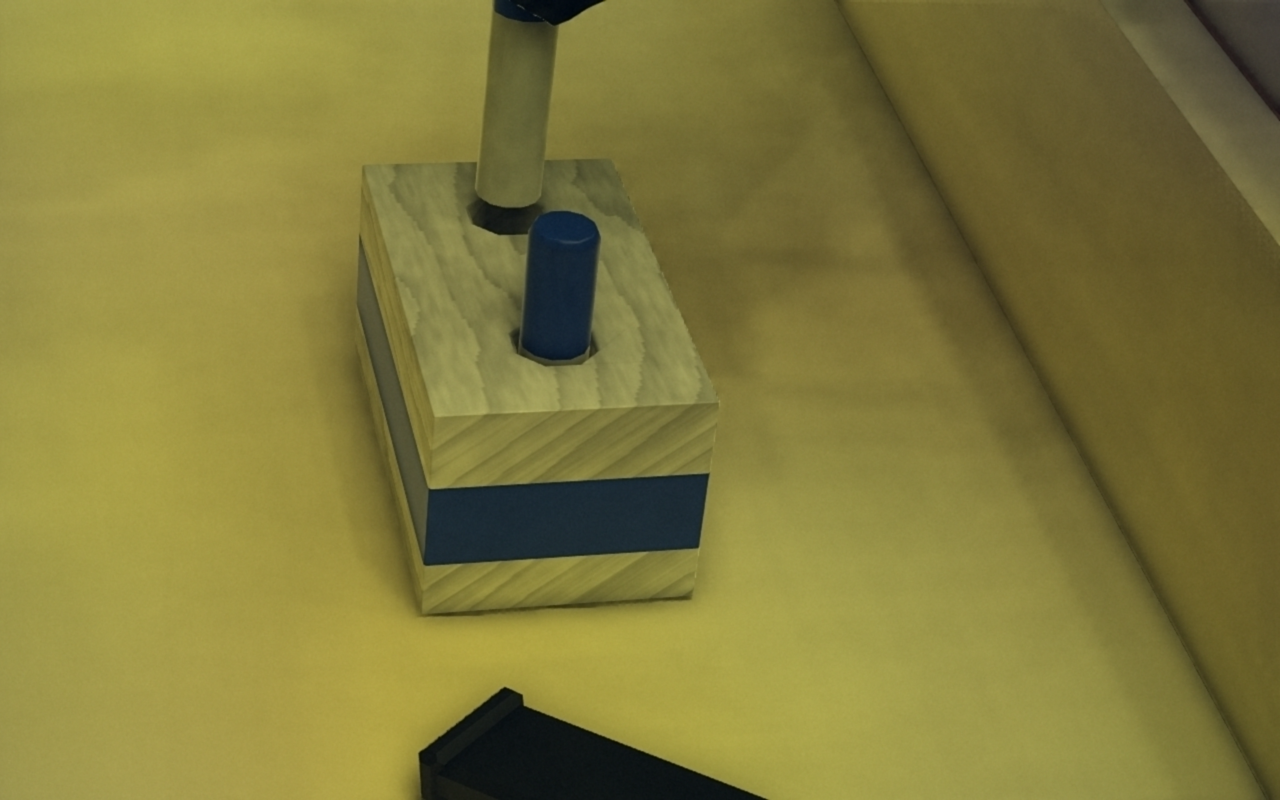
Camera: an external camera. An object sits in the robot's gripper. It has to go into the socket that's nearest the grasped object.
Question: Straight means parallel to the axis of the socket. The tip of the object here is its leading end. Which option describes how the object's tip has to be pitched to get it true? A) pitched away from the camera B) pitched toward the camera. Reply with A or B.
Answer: A

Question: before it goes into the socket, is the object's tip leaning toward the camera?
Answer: yes
